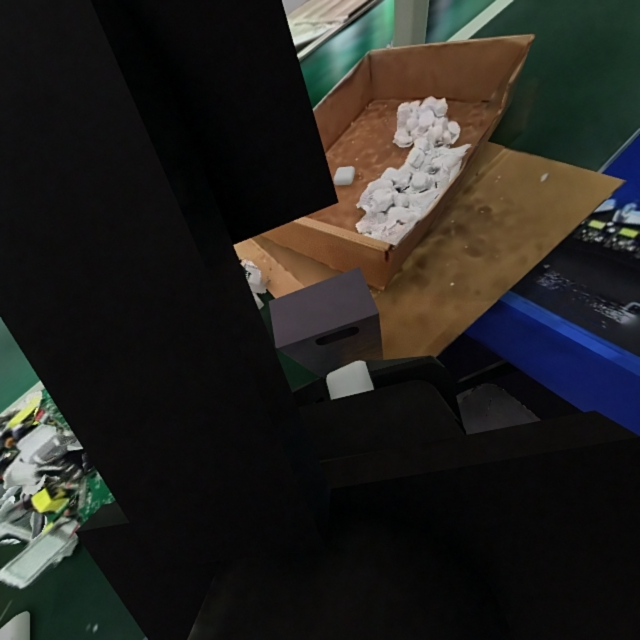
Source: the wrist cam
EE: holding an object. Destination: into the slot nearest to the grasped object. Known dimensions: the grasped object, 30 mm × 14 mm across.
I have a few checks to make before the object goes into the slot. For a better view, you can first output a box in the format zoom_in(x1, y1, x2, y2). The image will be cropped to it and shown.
zoom_in(280, 310, 390, 420)
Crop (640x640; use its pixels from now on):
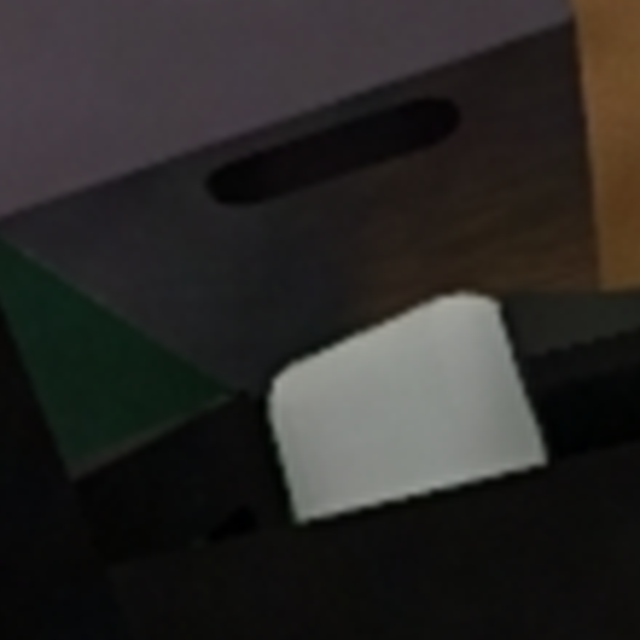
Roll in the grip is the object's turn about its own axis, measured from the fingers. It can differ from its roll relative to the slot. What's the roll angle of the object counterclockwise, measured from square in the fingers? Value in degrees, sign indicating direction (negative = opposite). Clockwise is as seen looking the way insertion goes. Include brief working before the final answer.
Across its leading end, its midline runs from (290, 372) to (479, 286)
Square in the fingers, that would run from (269, 367) to (495, 294)
So it's rolled about 23° counterclockwise
Answer: 23
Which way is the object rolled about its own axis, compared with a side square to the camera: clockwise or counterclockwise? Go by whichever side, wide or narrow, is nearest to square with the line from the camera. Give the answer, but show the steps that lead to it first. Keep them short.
Across its leading end, its midline runs from (290, 372) to (479, 286)
Square to the camera, that would run from (266, 364) to (495, 297)
So it's rolled about 30° counterclockwise
Answer: counterclockwise
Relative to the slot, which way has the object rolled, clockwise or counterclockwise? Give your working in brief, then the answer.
Across its leading end, its midline runs from (290, 372) to (479, 286)
Matched to the slot, that would run from (269, 367) to (495, 295)
So it's rolled about 25° counterclockwise
Answer: counterclockwise
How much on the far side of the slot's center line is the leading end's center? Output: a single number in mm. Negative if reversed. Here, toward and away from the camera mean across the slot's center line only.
1.8
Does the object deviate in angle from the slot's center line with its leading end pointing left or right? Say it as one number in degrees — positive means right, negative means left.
0
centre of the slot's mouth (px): (333, 154)
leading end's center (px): (380, 331)
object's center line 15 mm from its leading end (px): (421, 465)
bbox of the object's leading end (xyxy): [273, 285, 492, 372]
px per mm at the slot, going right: 8.5
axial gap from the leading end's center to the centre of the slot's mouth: 21.4 mm
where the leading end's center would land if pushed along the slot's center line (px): (329, 161)
